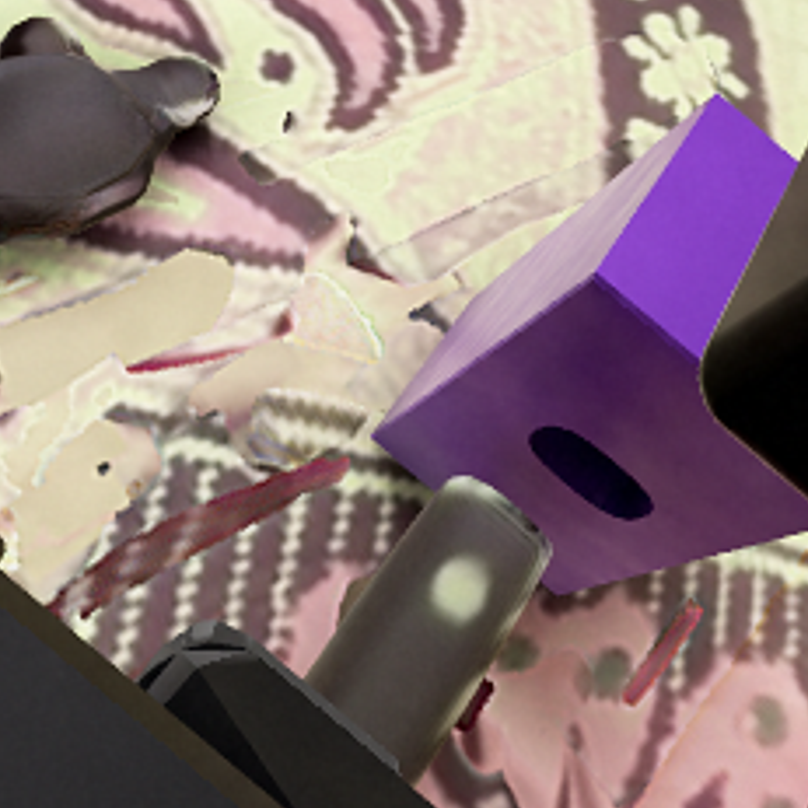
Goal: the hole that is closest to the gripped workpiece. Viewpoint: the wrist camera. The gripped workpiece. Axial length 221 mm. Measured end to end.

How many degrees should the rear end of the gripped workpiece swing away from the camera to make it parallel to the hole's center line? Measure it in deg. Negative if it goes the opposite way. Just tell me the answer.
-1
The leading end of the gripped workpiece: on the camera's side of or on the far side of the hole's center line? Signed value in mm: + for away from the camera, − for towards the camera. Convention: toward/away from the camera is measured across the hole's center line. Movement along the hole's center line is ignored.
3.2
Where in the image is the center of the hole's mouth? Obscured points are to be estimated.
[589, 473]
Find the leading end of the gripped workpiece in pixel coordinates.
[500, 513]
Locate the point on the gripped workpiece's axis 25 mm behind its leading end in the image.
[400, 668]
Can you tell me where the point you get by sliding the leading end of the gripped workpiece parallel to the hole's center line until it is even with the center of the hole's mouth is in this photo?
[540, 450]
